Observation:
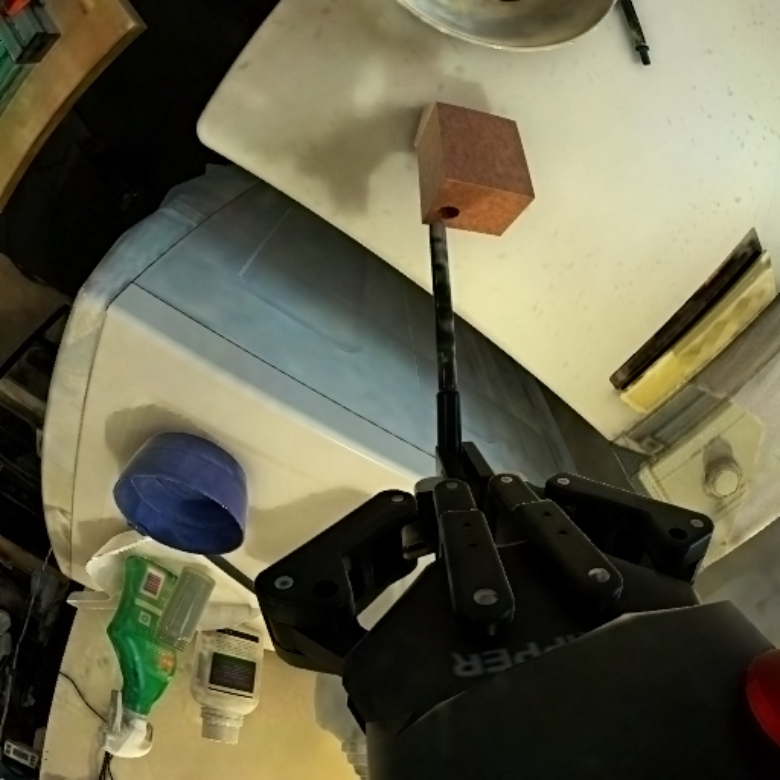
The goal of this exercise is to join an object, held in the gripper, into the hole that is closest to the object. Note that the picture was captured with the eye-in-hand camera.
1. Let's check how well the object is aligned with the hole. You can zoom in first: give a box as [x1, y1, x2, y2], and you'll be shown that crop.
[340, 140, 500, 300]
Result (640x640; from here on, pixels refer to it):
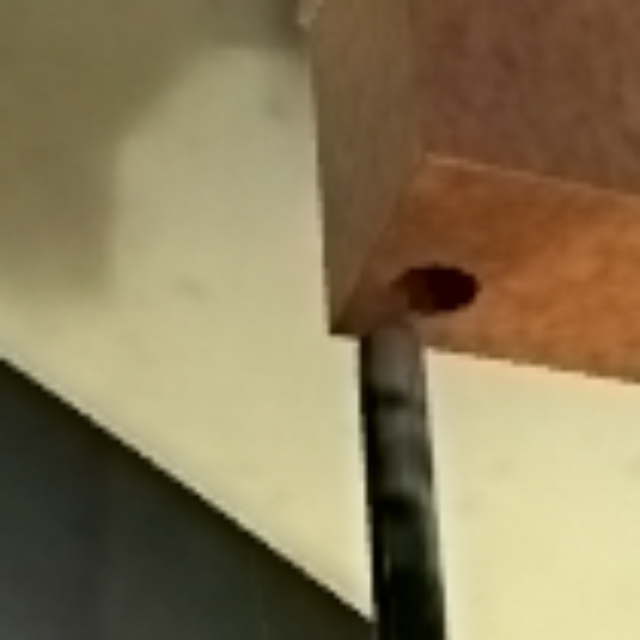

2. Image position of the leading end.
(388, 336)

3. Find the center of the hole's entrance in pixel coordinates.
(434, 290)

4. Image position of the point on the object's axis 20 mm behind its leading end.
(400, 475)

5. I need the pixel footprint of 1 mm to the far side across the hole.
4.5

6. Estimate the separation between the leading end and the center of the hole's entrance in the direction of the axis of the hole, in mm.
4

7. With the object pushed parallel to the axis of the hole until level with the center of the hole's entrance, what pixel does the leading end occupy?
(386, 311)

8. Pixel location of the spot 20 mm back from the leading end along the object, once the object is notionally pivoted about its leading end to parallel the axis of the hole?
(398, 475)

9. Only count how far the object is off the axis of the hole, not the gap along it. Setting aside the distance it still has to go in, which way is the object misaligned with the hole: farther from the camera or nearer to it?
Farther

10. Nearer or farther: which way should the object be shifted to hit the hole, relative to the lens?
Nearer

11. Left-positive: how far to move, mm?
-6 mm
